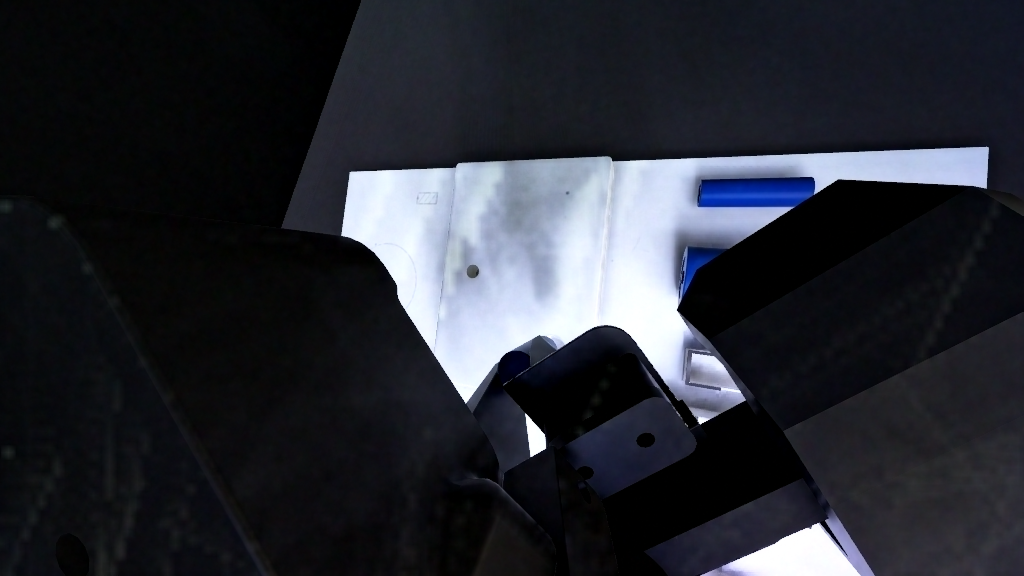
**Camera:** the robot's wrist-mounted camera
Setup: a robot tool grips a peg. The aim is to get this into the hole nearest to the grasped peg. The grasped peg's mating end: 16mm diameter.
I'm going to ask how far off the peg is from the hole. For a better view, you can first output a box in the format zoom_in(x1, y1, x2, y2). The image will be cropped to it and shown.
zoom_in(490, 310, 600, 420)
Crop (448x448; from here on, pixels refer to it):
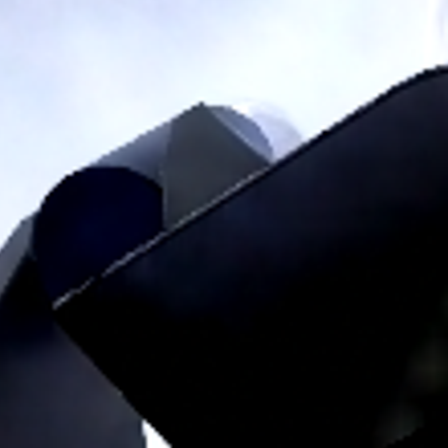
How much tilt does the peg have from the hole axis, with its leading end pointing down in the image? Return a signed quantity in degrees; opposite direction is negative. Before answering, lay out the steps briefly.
Leading end at (214, 167)
30 mm back along its center line: (155, 212)
If it were straight, that would be at (138, 190)
The difference has a component of 20.6 px down in the image
At about 9.43 px/mm, that's 20.6 / 9.43 = 2.2 mm
Its back end leans asin(2.2 / 30) = 4° that way, so its leading end points up in the image
Answer: -4
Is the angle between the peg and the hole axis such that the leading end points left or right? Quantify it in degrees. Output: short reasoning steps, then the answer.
Leading end at (214, 167)
30 mm back along its center line: (155, 212)
If it were straight, that would be at (138, 190)
The difference has a component of 16.8 px right
At about 8.84 px/mm, that's 16.8 / 8.84 = 1.9 mm
Its back end leans asin(1.9 / 30) = 4° that way, so its leading end points left
Answer: Left, 4 degrees
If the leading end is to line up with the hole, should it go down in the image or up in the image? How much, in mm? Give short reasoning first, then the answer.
Leading end at (214, 167), hole at (251, 162)
Gap along the axis ≈ 30.4 mm
Pushed straight in, it lands at (270, 149)
Its miss has a component of 14.1 px up in the image
Scale that way ≈ 6.87 px/mm
Offset = 14.1 / 6.87 = 2.1 mm
Answer: Down, 2.1 mm
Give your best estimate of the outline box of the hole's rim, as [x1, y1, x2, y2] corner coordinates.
[196, 105, 307, 220]
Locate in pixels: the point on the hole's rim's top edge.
(250, 104)
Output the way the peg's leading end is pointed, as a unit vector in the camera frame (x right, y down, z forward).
[0.29, 0.01, 0.96]
